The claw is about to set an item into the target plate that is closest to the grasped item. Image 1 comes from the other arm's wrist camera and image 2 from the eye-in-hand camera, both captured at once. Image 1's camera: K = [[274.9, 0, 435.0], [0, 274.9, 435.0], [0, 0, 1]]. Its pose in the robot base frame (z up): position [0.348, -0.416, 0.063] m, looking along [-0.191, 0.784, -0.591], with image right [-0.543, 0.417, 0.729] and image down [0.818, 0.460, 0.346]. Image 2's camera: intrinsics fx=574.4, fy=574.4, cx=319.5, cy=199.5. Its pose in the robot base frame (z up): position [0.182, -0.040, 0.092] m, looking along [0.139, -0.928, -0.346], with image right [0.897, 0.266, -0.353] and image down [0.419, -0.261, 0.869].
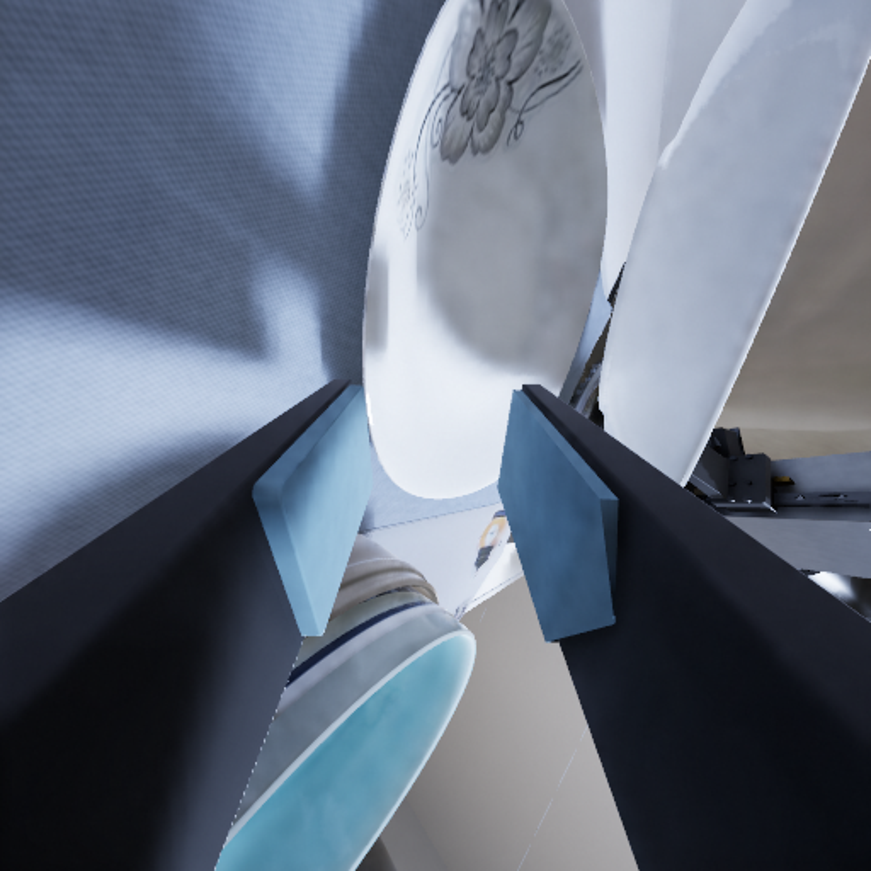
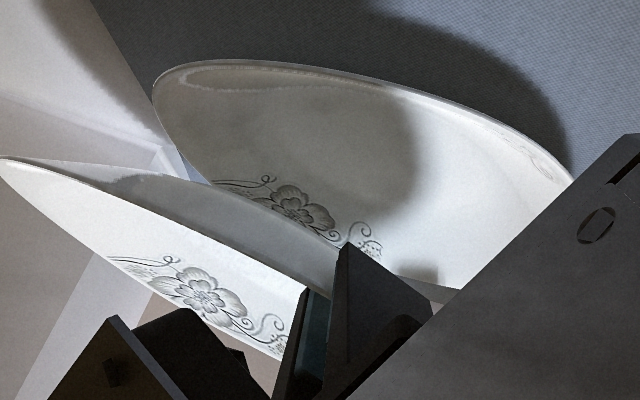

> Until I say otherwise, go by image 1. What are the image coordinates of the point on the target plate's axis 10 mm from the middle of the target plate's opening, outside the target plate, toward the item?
(541, 331)

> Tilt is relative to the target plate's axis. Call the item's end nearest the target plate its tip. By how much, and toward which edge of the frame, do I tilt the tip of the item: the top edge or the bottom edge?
4° toward the top edge

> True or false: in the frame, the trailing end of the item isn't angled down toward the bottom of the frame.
True

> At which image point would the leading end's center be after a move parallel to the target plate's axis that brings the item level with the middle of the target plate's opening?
(551, 297)

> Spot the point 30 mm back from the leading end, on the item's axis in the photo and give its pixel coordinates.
(712, 300)

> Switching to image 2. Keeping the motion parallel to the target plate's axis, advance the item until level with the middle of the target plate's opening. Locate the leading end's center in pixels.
(307, 172)

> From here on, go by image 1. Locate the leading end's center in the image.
(633, 302)

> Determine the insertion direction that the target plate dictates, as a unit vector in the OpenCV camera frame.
[-0.73, -0.35, 0.59]

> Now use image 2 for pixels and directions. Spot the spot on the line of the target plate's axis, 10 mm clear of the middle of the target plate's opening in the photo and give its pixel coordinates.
(354, 221)

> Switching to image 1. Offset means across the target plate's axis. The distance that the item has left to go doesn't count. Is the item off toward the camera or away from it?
away

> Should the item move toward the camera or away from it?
toward

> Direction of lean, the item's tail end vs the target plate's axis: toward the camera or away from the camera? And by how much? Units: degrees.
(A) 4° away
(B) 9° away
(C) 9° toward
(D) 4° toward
A

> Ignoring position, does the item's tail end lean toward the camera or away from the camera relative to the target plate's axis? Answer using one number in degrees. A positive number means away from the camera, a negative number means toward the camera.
4

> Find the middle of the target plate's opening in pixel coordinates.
(524, 328)

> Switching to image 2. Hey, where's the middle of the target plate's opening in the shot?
(361, 203)

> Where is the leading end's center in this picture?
(273, 253)

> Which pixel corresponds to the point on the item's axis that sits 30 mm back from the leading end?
(240, 312)
